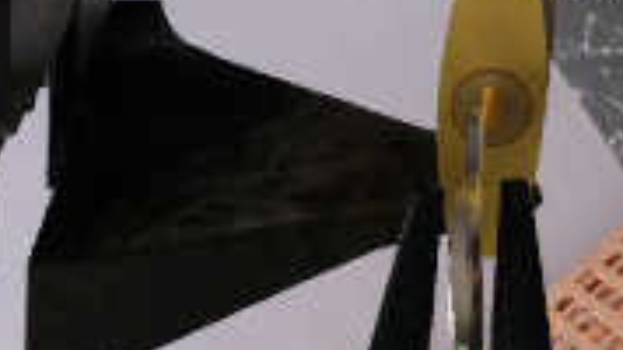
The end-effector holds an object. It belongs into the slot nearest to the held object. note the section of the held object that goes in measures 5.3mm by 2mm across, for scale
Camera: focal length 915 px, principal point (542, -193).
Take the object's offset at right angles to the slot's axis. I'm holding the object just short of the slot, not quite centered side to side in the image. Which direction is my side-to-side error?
Leftward.
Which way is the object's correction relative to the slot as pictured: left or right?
Right
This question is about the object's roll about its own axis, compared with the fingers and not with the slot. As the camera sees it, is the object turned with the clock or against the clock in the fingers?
against
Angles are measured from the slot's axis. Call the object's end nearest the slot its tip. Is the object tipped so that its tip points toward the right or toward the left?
Its tip points toward the left.
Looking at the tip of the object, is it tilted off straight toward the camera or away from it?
Toward
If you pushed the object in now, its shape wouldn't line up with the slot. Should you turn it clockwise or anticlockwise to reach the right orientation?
Turn it clockwise.
